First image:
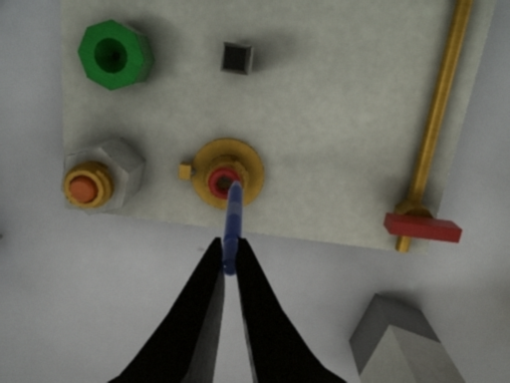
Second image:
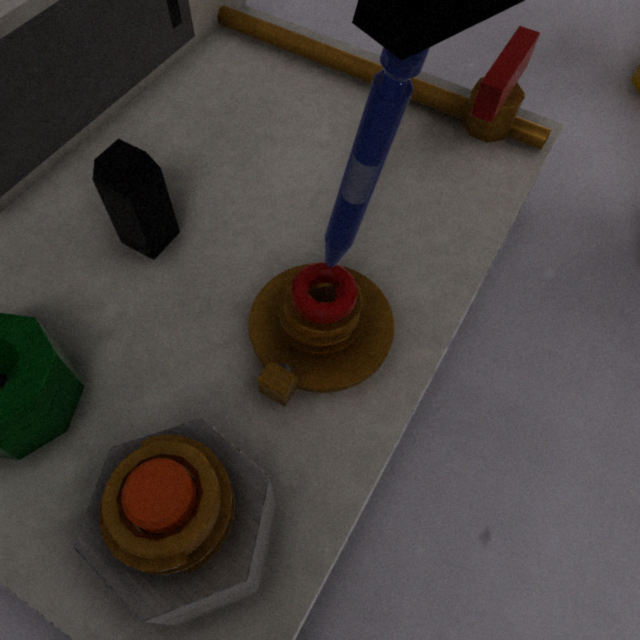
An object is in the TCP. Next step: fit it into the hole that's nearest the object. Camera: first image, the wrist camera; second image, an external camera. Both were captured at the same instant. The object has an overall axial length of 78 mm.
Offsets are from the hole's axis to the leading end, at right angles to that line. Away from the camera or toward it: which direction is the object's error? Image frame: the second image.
Away from the camera.
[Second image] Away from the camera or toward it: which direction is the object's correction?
Toward the camera.
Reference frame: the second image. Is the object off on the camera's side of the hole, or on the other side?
the other side
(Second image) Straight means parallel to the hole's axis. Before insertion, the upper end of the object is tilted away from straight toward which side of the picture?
Right
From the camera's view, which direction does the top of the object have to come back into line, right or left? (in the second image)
Left
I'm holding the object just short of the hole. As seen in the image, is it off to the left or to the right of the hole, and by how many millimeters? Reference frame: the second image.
To the right, 1 mm
